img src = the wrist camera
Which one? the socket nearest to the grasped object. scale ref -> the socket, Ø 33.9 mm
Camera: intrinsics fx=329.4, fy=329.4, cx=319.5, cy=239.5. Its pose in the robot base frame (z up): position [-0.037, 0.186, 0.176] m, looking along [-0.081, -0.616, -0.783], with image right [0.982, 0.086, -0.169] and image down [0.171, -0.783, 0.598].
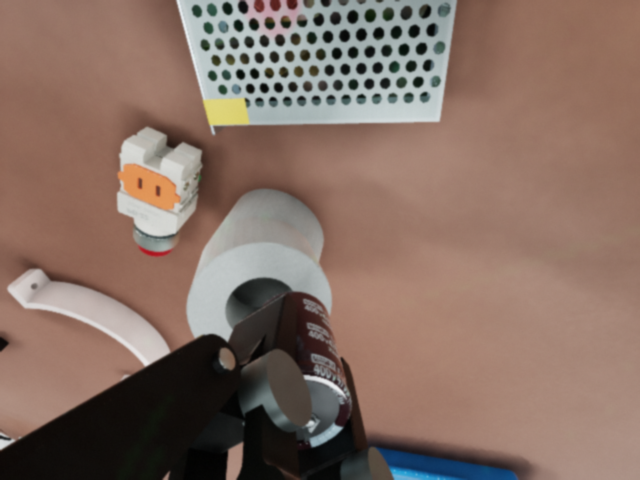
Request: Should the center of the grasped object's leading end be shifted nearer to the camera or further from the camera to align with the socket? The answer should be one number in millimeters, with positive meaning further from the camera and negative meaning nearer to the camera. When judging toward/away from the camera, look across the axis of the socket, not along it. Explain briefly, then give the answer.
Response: Leading end at x=292, y=322, socket at x=262, y=309
Gap along the axis ≈ 16.9 mm
Pushed straight in, it lands at x=288, y=302
Its miss has a component of 2.8 px nearer to the camera
Scale that way ≈ 1.83 px/mm
Offset = 2.8 / 1.83 = 1.5 mm
Answer: 1.5
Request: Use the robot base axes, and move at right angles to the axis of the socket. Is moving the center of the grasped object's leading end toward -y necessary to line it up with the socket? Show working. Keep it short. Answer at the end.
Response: Move to the right ≈ -12.3 mm, along [0.92, 0.10, -0.38]
Move further from the camera ≈ 1.5 mm, along [0.21, -0.94, 0.26]
y: -12.3 × 0.1 + 1.5 × -0.94 = -2.6 mm
Answer: yes
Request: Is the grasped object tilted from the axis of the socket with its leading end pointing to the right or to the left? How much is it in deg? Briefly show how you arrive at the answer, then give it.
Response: Leading end at x=292, y=322
10 mm back along its center line: x=293, y=337
If it were straight, that would be at x=295, y=337
The difference has a component of 2.0 px to the left
At about 2.52 px/mm, that's 2.0 / 2.52 = 0.8 mm
Its rear end leans asin(0.8 / 10) = 5° that way, so its leading end points to the right
Answer: right, 5°
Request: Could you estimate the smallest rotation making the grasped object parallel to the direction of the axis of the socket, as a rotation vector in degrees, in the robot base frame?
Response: [-1, 4, -1]
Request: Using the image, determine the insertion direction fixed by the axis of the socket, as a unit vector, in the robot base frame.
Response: [-0.33, -0.32, -0.89]
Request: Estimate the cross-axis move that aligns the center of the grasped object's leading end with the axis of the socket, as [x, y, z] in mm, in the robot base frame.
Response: [-11.0, -2.7, 5.1]
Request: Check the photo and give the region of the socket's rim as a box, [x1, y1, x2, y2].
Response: [225, 277, 298, 340]
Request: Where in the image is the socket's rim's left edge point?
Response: x=225, y=316
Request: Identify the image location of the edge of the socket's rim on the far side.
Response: x=267, y=339
